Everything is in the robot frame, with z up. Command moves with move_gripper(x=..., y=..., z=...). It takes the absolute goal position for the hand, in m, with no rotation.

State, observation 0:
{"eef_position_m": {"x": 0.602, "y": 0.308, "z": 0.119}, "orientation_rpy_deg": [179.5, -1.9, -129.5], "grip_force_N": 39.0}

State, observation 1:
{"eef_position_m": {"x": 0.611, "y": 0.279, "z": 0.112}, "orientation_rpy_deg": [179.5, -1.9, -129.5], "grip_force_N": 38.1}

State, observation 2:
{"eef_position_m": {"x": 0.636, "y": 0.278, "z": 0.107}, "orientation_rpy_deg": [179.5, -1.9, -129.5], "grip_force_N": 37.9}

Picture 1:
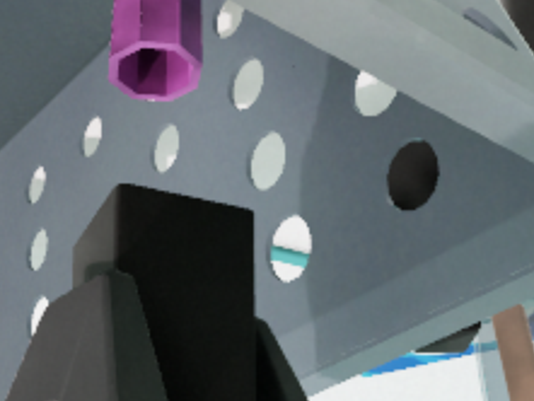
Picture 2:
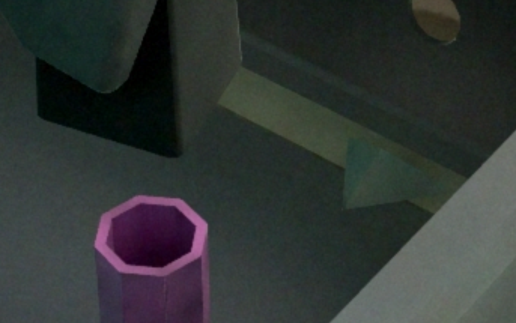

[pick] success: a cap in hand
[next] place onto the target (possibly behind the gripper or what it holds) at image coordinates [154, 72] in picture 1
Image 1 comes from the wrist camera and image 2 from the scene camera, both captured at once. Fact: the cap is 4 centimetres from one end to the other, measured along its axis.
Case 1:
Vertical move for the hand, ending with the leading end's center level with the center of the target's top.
move_gripper(x=0.636, y=0.278, z=0.079)
